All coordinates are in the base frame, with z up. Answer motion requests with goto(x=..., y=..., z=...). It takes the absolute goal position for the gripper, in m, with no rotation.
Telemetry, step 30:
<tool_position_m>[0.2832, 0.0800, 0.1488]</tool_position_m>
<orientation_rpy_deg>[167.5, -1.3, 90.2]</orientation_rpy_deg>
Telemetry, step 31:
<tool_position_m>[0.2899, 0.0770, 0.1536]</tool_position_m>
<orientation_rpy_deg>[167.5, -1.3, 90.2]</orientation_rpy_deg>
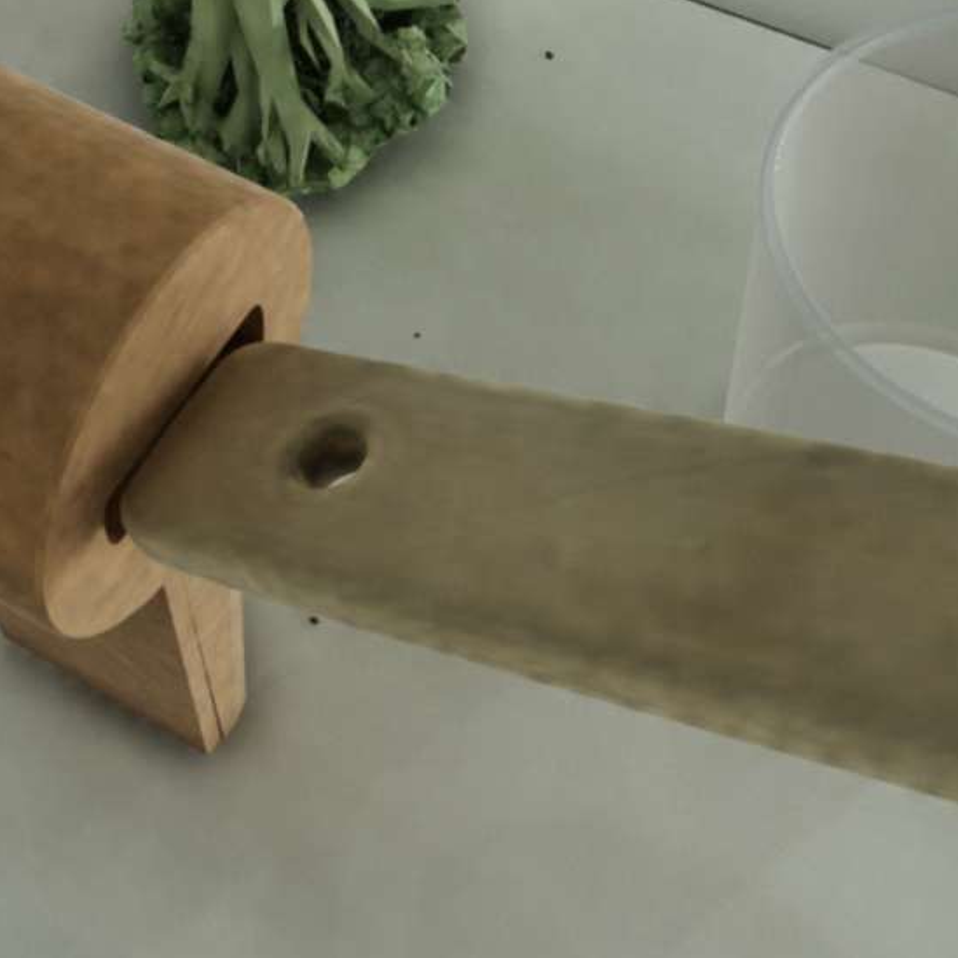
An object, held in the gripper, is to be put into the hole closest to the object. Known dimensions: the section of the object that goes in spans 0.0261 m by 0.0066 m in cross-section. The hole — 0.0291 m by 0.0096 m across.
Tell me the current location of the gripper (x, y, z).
[0.2899, 0.0770, 0.1536]
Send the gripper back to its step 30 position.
goto(x=0.2832, y=0.0800, z=0.1488)
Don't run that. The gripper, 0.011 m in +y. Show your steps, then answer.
Now at [0.2899, 0.0770, 0.1536]
Move by [0.0000, 0.0110, 0.0000]
x: 0.2899 + 0.0000 = 0.2899
y: 0.0770 + 0.0110 = 0.0880
z: 0.1536 + 0.0000 = 0.1536
=> goto(x=0.2899, y=0.0880, z=0.1536)
